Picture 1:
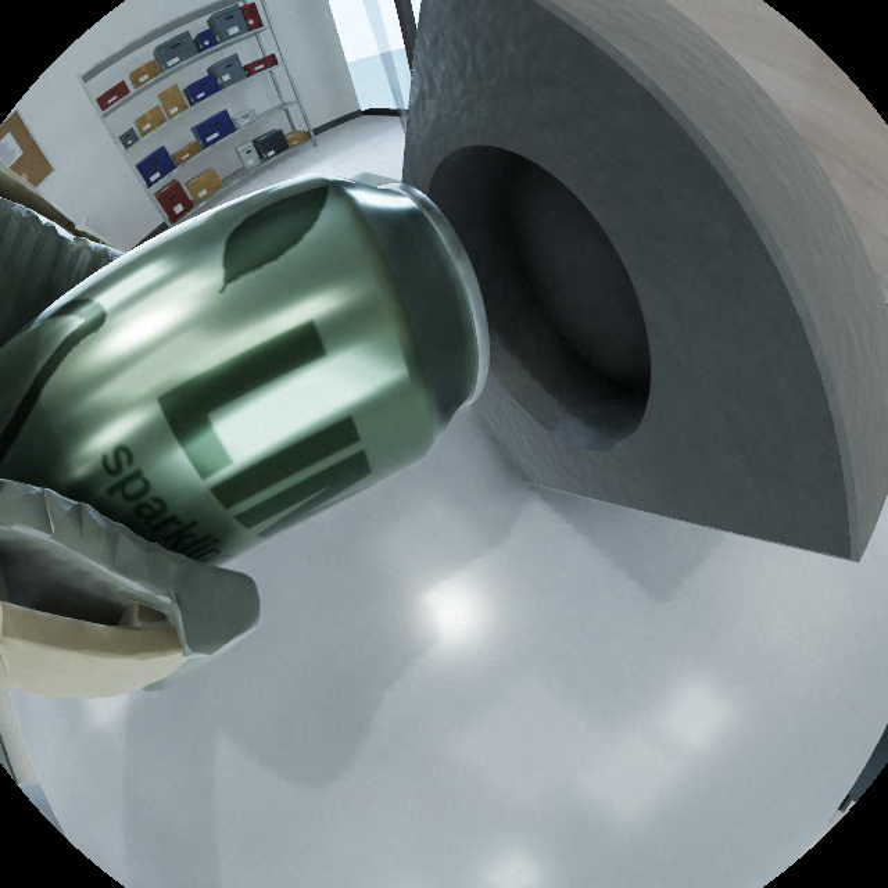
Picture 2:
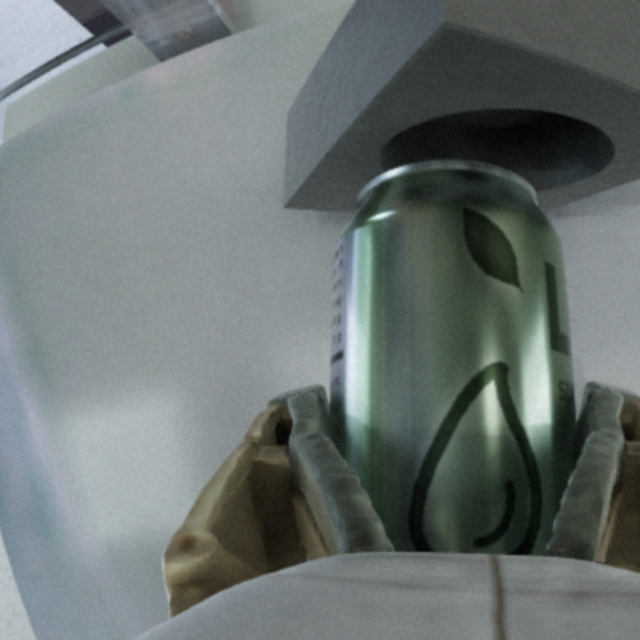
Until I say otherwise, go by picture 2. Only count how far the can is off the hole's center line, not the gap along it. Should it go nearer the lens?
No
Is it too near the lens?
Yes
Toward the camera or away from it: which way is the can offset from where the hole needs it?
Toward
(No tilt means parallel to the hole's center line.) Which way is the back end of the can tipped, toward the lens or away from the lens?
Toward the lens
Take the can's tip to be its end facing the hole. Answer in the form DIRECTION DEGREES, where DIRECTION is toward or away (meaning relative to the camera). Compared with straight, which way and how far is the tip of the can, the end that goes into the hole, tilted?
away 11
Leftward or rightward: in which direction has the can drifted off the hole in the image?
Leftward
